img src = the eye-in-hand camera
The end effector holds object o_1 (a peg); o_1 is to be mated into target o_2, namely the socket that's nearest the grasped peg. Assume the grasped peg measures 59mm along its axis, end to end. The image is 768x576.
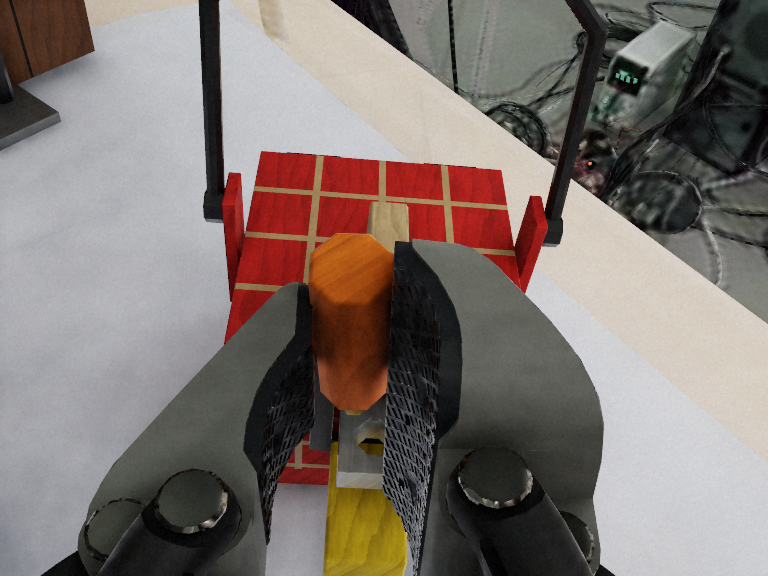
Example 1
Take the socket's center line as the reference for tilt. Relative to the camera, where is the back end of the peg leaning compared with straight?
Toward the camera

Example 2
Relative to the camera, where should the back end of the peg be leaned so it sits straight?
Away from the camera

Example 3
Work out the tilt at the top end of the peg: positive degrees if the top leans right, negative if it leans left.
-2°

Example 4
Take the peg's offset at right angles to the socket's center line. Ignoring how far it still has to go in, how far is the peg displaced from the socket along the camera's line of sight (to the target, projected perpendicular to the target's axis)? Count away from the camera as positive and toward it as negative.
+1.2 mm

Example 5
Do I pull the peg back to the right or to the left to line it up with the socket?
right

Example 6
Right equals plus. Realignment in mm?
5.3 mm
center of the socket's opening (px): (374, 438)
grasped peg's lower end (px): (354, 408)
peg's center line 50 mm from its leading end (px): (352, 295)
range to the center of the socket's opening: 17.2 cm
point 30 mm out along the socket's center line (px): (386, 357)
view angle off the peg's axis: 21°

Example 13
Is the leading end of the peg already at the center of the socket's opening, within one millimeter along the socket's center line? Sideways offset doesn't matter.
no
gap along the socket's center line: 9.0 mm
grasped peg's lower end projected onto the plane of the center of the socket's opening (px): (351, 430)
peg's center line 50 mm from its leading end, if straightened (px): (372, 244)
